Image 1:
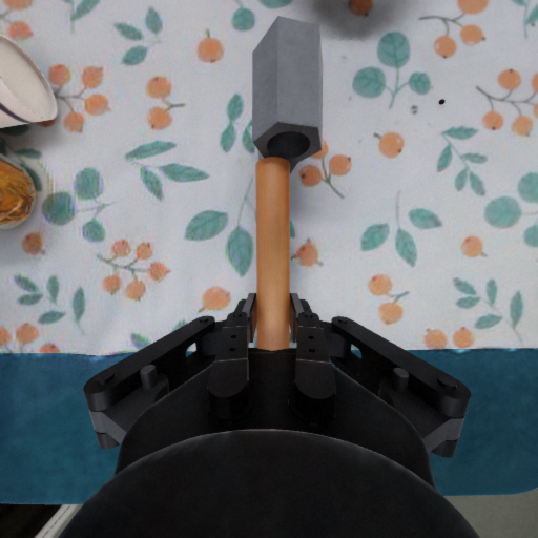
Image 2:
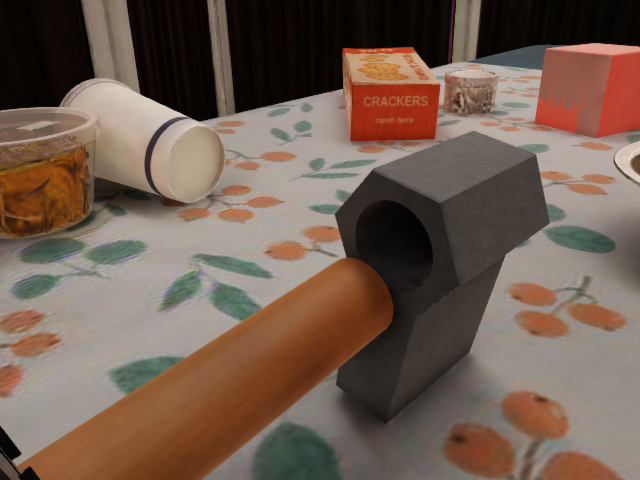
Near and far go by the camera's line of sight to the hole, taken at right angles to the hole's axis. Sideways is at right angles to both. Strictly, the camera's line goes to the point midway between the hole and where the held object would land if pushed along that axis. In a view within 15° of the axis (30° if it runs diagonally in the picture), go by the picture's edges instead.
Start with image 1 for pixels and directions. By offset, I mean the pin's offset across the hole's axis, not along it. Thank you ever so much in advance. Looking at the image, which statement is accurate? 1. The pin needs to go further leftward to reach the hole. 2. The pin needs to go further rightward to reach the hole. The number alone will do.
2

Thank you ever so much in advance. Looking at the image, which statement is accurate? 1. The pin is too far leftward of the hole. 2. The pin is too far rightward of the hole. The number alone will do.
1

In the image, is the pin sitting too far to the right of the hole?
No

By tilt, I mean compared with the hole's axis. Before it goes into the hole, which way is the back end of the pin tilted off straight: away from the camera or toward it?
The back end is tilted 5° away from the camera.

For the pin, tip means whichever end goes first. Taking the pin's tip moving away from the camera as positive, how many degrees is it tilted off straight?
-5°

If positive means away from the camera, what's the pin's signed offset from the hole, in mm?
+18 mm

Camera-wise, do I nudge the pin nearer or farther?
nearer

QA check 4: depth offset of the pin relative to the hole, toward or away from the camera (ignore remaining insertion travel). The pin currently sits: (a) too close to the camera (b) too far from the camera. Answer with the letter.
b
